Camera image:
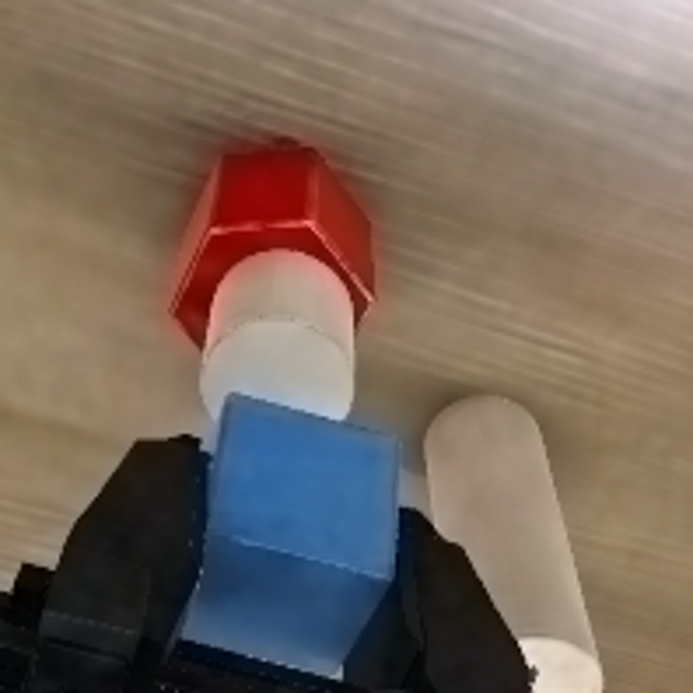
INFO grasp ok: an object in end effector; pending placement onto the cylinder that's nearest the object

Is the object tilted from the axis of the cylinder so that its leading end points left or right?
right

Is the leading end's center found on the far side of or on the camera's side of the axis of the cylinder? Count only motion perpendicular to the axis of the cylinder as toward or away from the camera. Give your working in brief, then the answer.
Leading end at (292, 468), cylinder at (276, 388)
Gap along the axis ≈ 32.9 mm
Pushed straight on, it lands at (298, 366)
Its miss has a component of 23.4 px towards the camera
Scale that way ≈ 4.66 px/mm
Offset = 23.4 / 4.66 = 5.0 mm
Answer: camera's side

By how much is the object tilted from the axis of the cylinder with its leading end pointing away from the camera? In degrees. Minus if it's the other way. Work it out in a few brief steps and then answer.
If it were straight, the object would be seen about 35° from end-on
It's seen about 48° from end-on
Its back end leans 48 - 35 = 13° away from the camera, so its leading end points towards the camera
Answer: -13

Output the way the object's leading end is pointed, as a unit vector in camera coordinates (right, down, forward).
[0.11, -0.78, 0.62]

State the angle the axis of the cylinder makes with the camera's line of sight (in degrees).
31

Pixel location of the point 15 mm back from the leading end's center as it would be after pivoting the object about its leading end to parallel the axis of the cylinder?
(288, 524)

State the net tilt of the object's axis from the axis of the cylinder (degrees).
13
